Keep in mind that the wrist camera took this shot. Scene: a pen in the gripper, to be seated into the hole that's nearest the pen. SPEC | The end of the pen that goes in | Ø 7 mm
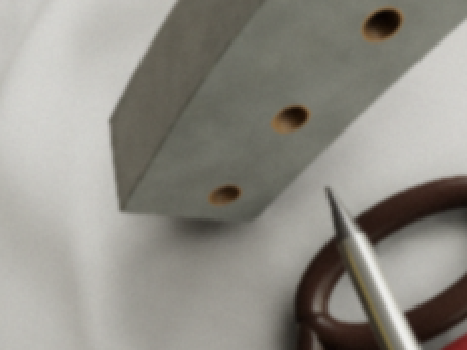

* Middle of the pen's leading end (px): [327, 185]
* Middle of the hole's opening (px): [291, 119]
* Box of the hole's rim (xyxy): [273, 106, 308, 131]
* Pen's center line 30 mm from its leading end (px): [381, 307]
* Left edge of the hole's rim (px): [274, 126]
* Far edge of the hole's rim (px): [295, 129]
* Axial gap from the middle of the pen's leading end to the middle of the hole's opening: 21.4 mm
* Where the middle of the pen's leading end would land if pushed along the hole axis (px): [298, 116]
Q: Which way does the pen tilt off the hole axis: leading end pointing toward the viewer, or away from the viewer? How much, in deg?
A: Toward, 4°
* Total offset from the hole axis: 1.9 mm
